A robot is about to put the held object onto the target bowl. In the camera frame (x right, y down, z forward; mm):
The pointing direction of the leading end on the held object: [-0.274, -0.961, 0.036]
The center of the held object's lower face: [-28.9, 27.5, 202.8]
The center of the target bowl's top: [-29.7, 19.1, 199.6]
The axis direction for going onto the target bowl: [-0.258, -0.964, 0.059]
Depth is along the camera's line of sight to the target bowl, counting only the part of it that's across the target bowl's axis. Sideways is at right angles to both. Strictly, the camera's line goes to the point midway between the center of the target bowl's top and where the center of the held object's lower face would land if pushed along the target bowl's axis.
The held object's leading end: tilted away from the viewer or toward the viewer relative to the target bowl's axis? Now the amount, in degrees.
1° toward
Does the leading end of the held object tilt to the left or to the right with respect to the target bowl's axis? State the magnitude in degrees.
1° left
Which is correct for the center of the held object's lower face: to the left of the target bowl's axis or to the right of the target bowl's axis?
left
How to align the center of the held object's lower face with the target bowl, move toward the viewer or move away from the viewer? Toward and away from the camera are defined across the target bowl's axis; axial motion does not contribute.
toward
